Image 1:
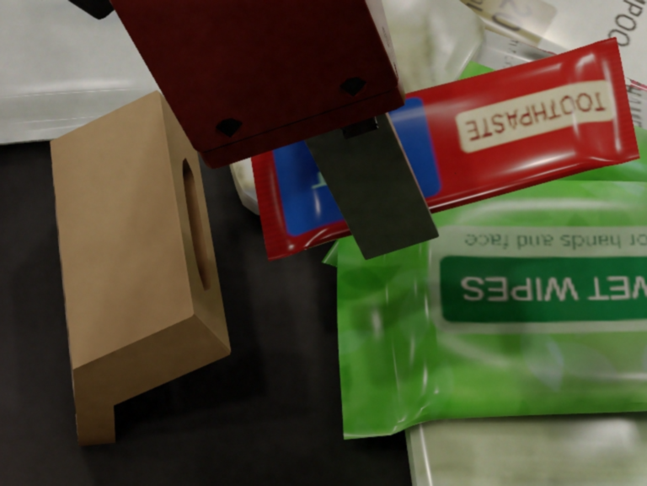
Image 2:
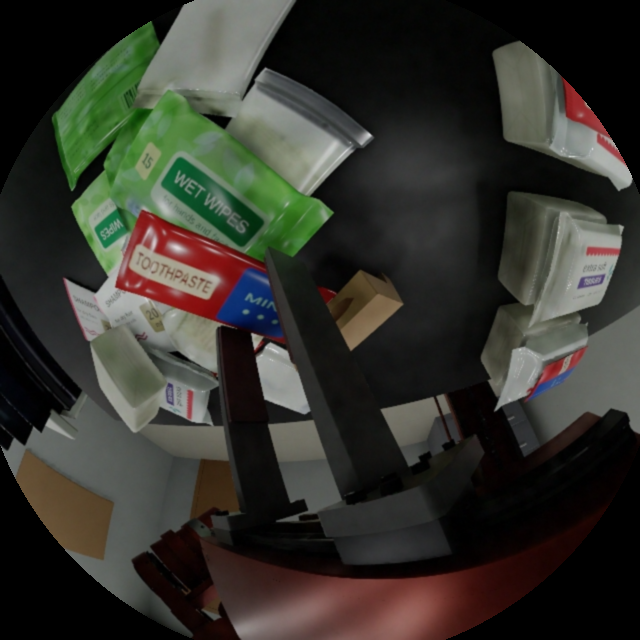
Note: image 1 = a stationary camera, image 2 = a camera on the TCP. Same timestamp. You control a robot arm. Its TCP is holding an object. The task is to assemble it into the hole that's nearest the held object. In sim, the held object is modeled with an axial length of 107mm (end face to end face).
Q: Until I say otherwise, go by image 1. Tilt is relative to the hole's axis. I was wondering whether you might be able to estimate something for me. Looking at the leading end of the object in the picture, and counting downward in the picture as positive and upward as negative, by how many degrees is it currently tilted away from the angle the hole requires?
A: -9.2°

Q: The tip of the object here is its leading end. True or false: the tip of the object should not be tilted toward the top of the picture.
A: True

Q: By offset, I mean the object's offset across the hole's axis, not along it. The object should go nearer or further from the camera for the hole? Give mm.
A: Further, 5.6 mm.

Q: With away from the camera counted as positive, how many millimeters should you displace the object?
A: 5.6 mm

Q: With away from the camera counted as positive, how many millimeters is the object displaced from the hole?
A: -5.6 mm

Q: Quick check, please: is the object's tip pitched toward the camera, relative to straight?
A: Yes
